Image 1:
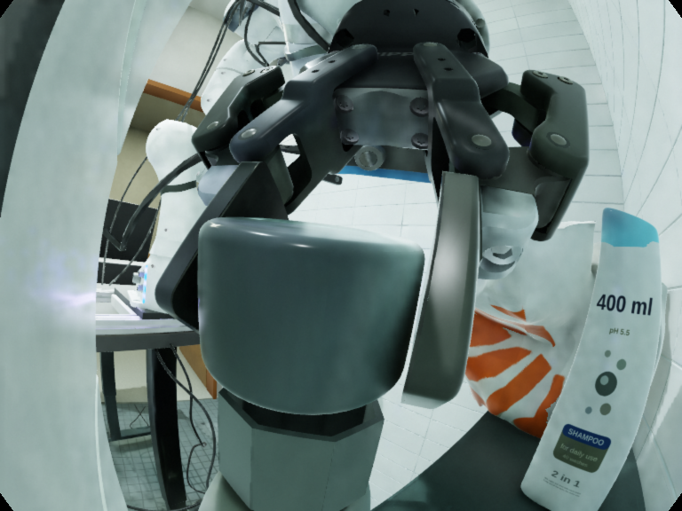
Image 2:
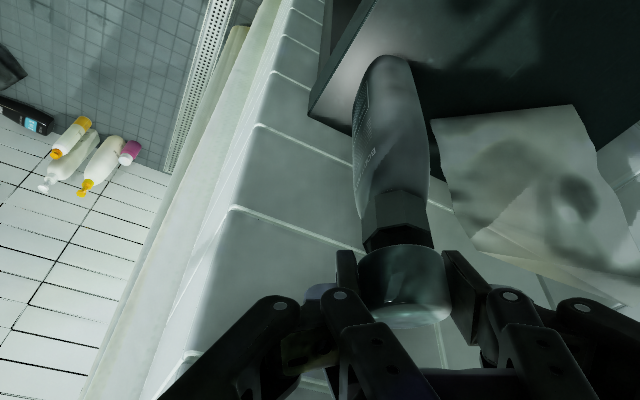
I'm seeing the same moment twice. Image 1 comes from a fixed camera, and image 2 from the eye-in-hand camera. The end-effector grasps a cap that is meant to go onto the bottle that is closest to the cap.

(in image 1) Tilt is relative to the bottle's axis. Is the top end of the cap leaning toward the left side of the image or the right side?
Left side
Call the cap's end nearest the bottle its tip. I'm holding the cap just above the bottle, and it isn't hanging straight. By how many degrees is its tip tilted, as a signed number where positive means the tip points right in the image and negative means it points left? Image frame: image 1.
2°
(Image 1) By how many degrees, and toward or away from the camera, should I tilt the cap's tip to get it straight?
12 degrees, toward the camera.
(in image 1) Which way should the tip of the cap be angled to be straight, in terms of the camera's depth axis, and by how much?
Toward the camera, 12°
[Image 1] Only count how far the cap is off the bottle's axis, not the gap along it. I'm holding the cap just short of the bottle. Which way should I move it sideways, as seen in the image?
Right.
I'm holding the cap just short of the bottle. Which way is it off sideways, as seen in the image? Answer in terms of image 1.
Left.
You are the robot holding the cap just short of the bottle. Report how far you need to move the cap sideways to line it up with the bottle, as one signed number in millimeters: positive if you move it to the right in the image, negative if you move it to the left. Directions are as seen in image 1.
+1.0 mm
